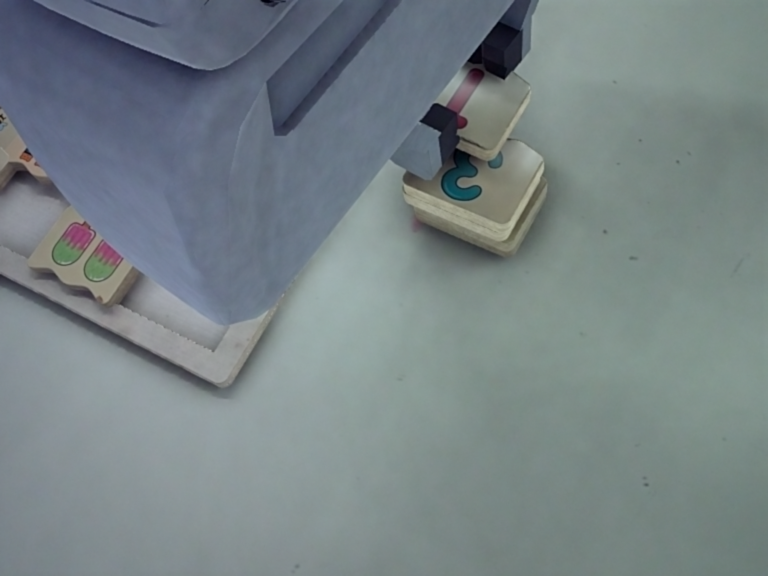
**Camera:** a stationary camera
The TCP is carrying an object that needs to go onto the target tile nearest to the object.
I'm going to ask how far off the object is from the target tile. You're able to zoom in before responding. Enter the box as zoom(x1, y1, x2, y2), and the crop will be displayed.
zoom(240, 0, 620, 380)
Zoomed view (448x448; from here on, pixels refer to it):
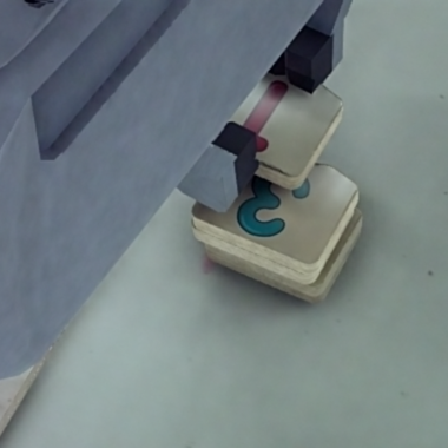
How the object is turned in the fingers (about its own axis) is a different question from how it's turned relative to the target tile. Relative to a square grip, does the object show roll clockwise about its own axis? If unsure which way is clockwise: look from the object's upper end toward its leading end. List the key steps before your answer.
Across its leading end, its midline runs from [200, 97] to [322, 150]
Square in the fingers, that would run from [204, 93] to [319, 154]
So it's rolled about 5° counterclockwise
Final answer: No
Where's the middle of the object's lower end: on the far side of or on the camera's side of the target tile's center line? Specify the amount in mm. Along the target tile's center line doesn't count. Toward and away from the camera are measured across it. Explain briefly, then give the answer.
Leading end at [260, 123], target tile at [275, 196]
Gap along the axis ≈ 3.6 mm
Pushed straight on, it lands at [261, 131]
Its miss has a component of 65.5 px away from the camera
Scale that way ≈ 3.24 px/mm
Offset = 65.5 / 3.24 = 20.2 mm
Final answer: 20.2 mm to the far side
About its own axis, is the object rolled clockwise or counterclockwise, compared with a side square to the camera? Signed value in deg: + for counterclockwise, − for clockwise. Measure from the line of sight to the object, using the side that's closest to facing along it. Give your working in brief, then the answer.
Across its leading end, its midline runs from [200, 97] to [322, 150]
Square to the camera, that would run from [191, 124] to [330, 121]
So it's rolled about 29° clockwise
Final answer: -29
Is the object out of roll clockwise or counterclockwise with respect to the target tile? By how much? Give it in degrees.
1° clockwise
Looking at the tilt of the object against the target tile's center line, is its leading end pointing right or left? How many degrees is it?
3° left
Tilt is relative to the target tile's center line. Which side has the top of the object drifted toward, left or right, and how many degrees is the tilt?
Right, 3°
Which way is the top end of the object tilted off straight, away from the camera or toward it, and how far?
Toward the camera, 3 degrees
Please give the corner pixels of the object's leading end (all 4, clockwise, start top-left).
[227, 58], [348, 108], [296, 193], [173, 138]
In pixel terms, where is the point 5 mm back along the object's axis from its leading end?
[260, 111]
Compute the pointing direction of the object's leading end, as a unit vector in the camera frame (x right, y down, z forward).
[0.09, 0.37, 0.93]
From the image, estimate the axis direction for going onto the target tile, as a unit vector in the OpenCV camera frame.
[0.15, 0.42, 0.90]
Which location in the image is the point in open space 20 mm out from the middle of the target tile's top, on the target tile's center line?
[271, 148]
